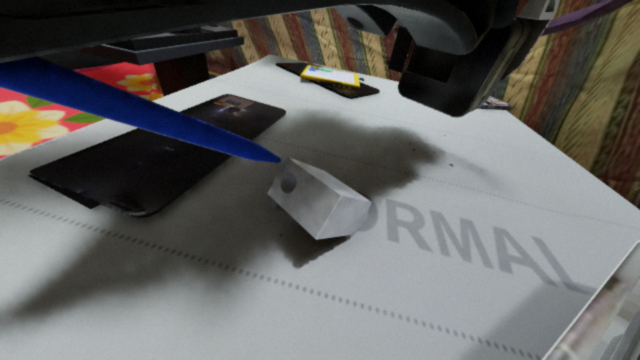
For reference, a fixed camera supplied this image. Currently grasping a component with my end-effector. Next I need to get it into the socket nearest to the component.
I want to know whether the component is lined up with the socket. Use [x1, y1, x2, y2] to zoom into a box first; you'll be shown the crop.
[200, 110, 330, 240]
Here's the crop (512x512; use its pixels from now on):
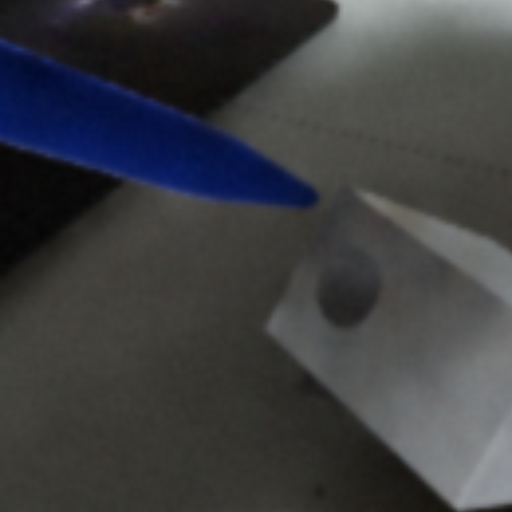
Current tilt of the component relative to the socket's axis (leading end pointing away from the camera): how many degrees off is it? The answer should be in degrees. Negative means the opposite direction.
0
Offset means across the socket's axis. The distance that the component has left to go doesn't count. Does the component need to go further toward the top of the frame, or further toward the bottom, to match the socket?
Further toward the bottom
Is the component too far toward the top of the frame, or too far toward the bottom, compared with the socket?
Too far toward the top
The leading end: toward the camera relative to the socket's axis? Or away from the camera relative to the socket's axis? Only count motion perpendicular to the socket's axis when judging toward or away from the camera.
Away
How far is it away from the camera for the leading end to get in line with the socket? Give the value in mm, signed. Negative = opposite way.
-2.5
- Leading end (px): [315, 199]
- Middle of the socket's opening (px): [348, 287]
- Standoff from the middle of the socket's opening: 5.1 mm
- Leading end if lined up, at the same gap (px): [312, 279]
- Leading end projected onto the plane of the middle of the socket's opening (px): [350, 211]
